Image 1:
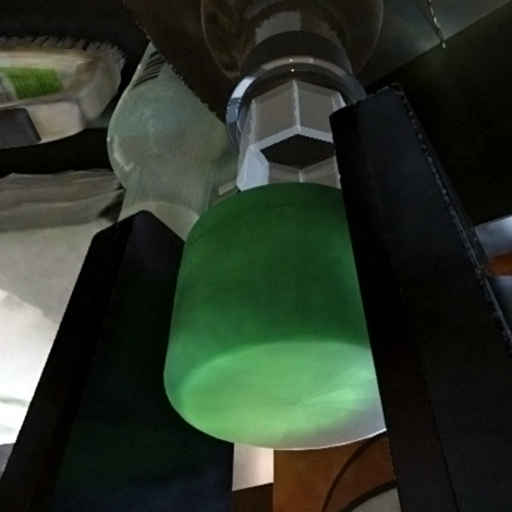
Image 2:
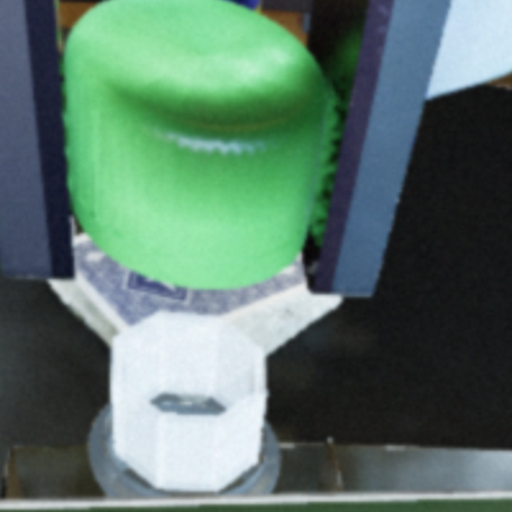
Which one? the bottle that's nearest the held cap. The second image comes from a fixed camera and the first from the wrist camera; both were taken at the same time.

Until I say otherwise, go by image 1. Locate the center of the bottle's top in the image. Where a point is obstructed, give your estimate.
[301, 179]

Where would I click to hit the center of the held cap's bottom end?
[290, 260]

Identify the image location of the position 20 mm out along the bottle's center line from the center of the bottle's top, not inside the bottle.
[308, 284]

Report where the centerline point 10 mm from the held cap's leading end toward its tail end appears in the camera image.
[294, 335]

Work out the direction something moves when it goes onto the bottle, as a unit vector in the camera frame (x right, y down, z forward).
[0.00, -0.63, 0.78]

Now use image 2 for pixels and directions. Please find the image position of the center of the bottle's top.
[190, 366]

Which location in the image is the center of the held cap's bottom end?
[193, 210]

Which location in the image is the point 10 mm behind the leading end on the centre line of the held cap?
[197, 125]

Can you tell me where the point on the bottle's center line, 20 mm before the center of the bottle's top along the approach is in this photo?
[197, 228]

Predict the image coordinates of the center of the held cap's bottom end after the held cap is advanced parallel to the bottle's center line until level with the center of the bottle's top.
[186, 342]

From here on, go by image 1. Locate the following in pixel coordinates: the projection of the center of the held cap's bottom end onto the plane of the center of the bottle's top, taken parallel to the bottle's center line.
[286, 162]

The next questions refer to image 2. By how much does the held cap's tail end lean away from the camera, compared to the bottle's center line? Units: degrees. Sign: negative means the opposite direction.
-0.8

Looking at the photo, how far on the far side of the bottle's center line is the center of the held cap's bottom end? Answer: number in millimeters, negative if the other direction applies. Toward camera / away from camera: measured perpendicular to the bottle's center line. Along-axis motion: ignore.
4

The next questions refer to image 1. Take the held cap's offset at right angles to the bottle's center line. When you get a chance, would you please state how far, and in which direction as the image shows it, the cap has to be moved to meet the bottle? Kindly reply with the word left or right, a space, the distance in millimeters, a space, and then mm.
right 2 mm

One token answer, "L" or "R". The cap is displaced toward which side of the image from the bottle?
L
